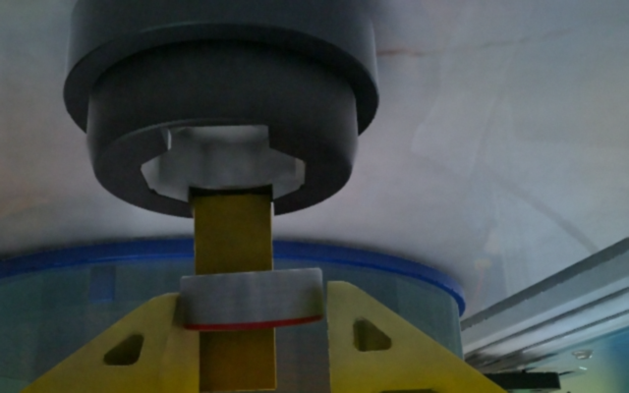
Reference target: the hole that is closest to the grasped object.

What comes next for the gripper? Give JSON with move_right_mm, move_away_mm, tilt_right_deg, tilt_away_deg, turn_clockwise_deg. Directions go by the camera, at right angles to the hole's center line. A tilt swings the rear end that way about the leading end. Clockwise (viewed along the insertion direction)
{"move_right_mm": -4.2, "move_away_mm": -2.6, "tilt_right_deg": -3, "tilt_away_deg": -16, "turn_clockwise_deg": 0}

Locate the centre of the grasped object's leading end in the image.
(251, 272)

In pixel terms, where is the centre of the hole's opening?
(223, 173)

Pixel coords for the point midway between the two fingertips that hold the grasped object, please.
(254, 292)

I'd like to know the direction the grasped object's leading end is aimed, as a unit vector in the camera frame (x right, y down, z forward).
[-0.06, -0.99, 0.09]

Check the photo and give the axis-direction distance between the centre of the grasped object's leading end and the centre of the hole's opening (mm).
15.7 mm

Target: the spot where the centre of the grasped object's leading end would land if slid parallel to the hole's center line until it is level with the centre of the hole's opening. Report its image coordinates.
(250, 179)

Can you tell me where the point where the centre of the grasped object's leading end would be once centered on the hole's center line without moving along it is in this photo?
(223, 267)

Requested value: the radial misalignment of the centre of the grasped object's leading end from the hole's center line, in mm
5.0 mm
